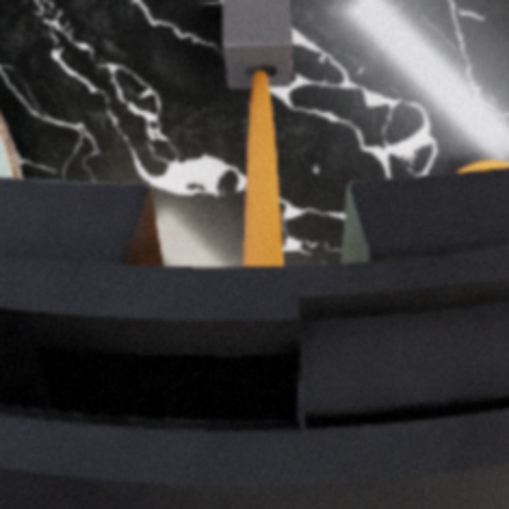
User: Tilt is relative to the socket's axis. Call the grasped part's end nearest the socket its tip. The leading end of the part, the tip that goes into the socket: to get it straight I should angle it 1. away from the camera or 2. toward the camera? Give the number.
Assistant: 2
